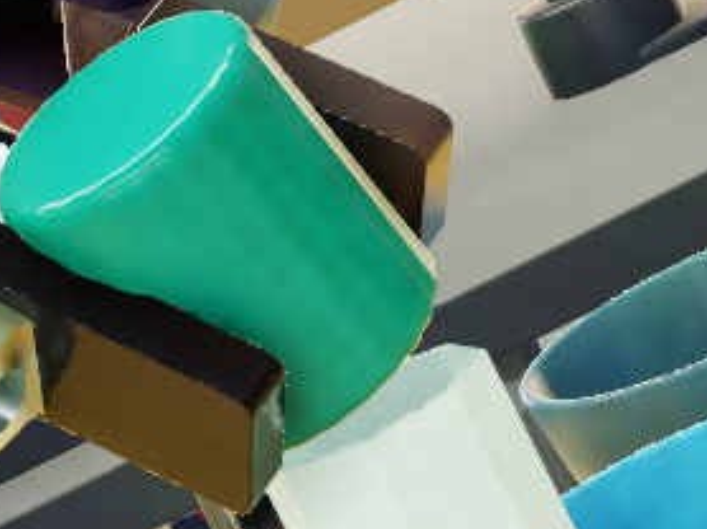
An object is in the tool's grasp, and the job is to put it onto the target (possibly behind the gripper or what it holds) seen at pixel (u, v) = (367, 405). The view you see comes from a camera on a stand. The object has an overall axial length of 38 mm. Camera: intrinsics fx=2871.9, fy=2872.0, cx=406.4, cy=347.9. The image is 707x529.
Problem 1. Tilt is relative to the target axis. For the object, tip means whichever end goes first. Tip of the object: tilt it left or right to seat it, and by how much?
Left by 10.4°
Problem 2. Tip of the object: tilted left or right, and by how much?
Right by 10.4°
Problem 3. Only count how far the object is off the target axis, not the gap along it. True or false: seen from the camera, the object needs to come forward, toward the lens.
True
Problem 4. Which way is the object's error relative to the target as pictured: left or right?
Left
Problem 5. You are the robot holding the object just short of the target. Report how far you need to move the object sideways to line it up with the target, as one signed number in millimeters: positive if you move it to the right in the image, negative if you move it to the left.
+3 mm
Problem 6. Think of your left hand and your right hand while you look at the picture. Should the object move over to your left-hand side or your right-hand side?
It should move over to the right-hand side.
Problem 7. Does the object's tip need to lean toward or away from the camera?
It needs to lean toward the camera.
